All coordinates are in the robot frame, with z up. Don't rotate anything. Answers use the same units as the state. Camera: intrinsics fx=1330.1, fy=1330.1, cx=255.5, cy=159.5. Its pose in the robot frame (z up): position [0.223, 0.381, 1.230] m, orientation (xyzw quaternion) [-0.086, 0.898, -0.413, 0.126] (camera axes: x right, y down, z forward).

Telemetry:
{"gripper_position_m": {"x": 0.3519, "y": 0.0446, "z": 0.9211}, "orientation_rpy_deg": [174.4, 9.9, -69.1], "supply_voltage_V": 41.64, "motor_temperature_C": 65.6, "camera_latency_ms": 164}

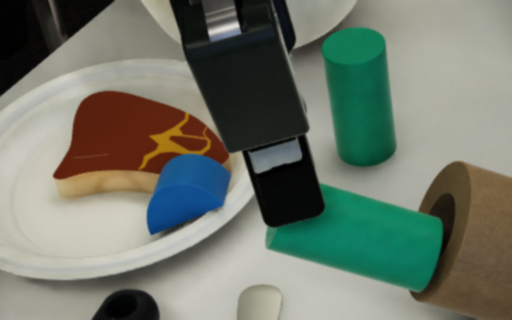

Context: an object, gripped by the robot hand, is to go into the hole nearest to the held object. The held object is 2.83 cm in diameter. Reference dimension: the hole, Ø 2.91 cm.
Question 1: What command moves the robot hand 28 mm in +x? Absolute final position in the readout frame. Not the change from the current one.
{"x": 0.3799, "y": 0.0446, "z": 0.9211}
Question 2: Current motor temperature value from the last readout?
65.6 C
